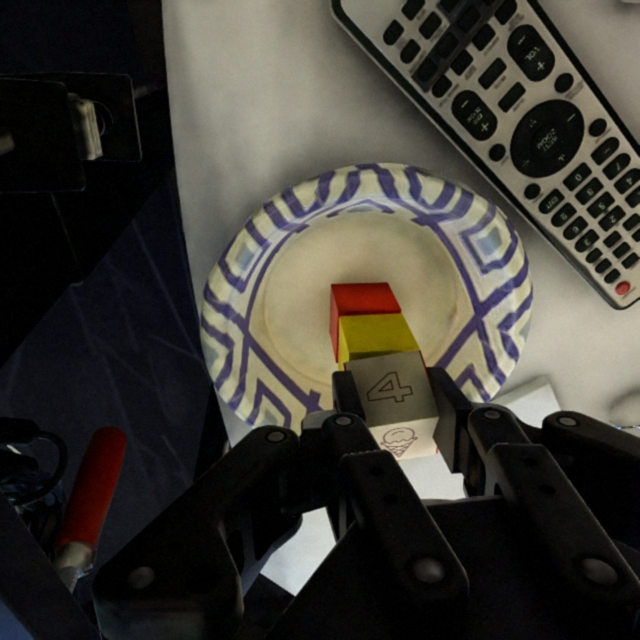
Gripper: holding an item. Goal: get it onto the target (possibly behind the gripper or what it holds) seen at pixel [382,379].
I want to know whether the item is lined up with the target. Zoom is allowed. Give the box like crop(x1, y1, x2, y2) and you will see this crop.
crop(290, 300, 490, 500)
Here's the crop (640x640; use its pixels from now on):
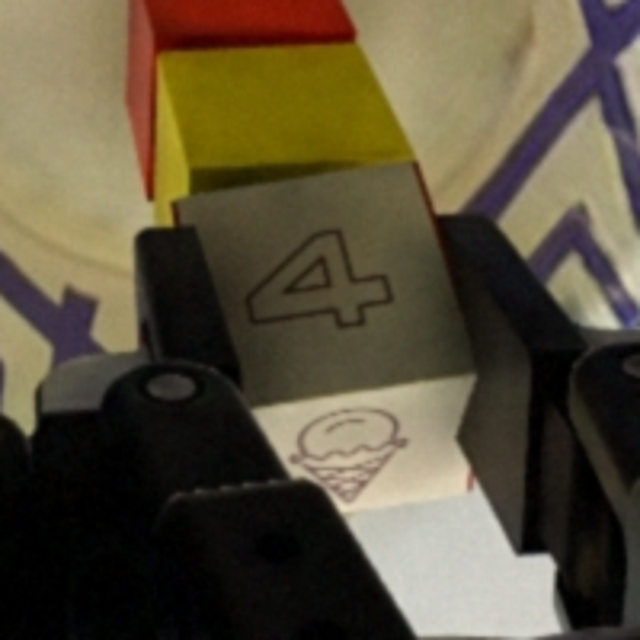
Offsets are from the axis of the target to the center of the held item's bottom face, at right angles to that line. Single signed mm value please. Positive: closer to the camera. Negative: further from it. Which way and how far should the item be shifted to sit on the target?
-6
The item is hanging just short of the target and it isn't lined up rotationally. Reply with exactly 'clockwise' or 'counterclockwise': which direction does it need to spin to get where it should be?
clockwise
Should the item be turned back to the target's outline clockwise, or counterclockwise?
clockwise
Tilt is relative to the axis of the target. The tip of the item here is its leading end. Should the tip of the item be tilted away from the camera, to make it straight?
Yes
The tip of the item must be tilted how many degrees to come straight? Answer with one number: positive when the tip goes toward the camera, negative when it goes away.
-15°
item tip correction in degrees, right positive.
-5
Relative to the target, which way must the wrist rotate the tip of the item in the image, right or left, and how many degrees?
Left, 5 degrees
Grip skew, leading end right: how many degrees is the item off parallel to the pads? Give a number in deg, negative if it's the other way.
-2
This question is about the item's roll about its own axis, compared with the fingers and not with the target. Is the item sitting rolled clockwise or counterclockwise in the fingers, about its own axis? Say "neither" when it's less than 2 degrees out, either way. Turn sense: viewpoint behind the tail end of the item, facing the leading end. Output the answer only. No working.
Counterclockwise
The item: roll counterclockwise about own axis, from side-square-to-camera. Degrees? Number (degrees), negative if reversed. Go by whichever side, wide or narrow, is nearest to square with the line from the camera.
-5
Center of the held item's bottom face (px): (296, 245)
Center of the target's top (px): (296, 254)
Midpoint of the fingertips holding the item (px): (306, 290)
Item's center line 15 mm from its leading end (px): (321, 349)
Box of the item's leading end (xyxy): [167, 156, 417, 324]
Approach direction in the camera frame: [-0.10, -0.51, 0.85]
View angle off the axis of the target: 40 degrees
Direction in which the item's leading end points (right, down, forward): [-0.10, -0.73, 0.68]
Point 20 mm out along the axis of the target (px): (332, 360)
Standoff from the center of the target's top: 6 mm
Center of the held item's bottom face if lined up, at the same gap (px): (306, 282)
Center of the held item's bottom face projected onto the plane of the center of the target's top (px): (287, 218)
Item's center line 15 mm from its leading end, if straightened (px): (324, 325)
